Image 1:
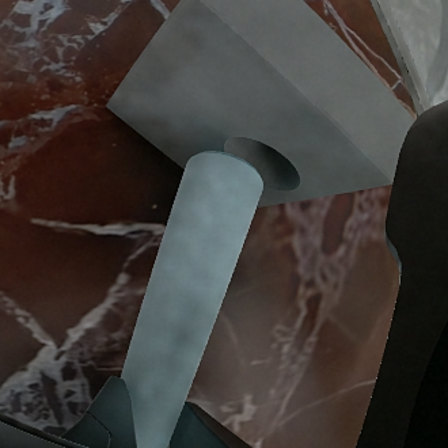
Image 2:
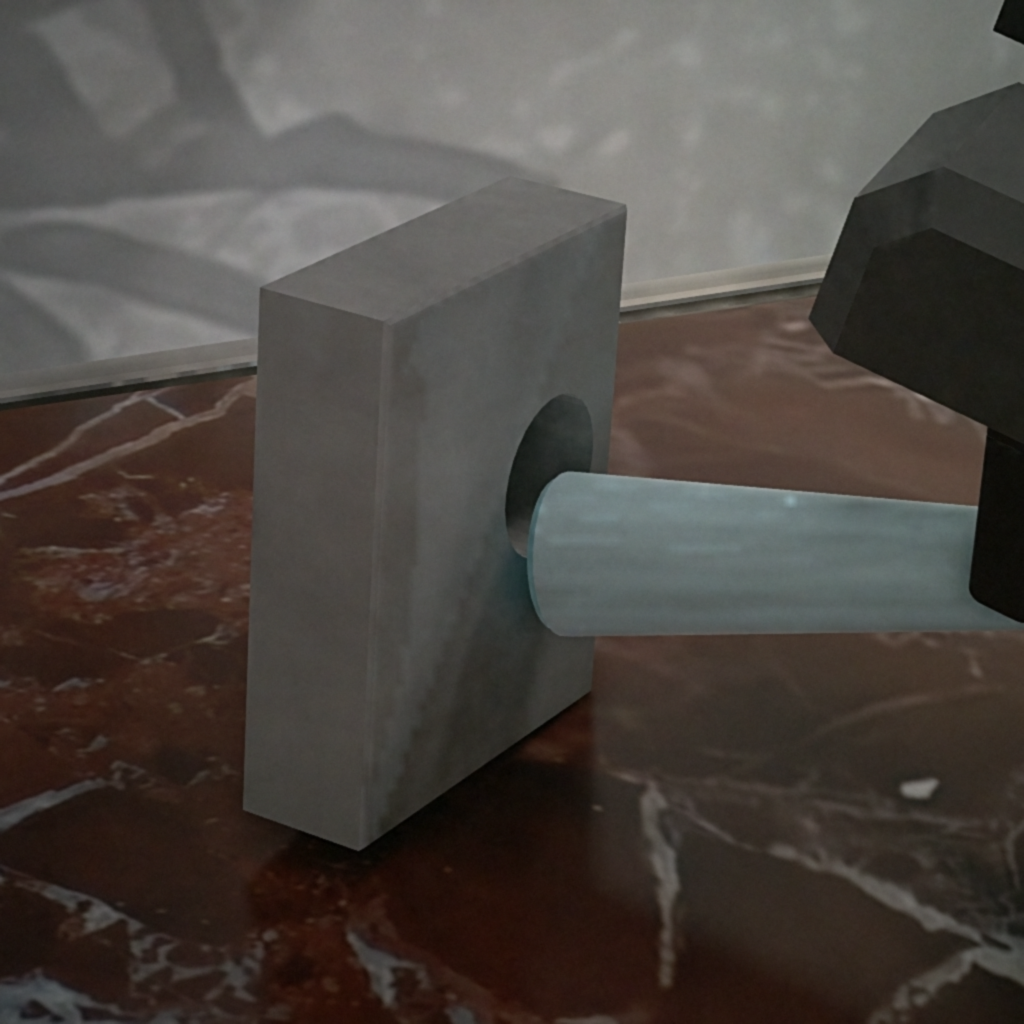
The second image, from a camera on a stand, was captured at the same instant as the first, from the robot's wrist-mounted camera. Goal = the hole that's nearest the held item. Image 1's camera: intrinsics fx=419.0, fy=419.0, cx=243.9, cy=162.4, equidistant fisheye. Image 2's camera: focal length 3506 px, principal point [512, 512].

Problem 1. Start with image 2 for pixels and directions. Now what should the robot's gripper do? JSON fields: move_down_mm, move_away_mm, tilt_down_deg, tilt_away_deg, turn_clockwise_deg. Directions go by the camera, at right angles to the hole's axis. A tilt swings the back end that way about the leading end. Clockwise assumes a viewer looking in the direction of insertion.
{"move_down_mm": -12.5, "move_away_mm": 0.3, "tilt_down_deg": 13, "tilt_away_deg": -2, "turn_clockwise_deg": 0}
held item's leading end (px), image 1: [227, 170]
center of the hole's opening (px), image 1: [261, 165]
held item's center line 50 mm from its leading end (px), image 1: [180, 305]
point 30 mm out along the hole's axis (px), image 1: [217, 240]
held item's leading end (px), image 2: [550, 553]
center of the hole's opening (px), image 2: [549, 475]
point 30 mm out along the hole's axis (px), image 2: [705, 521]
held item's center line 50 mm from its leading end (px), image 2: [832, 563]
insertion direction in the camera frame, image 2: [-0.85, -0.25, 0.46]
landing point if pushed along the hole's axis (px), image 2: [528, 546]
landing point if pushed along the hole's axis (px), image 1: [232, 160]
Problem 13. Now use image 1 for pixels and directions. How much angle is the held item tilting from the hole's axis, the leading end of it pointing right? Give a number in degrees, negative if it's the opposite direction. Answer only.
-11
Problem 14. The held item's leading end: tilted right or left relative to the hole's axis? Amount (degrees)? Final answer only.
left, 11°
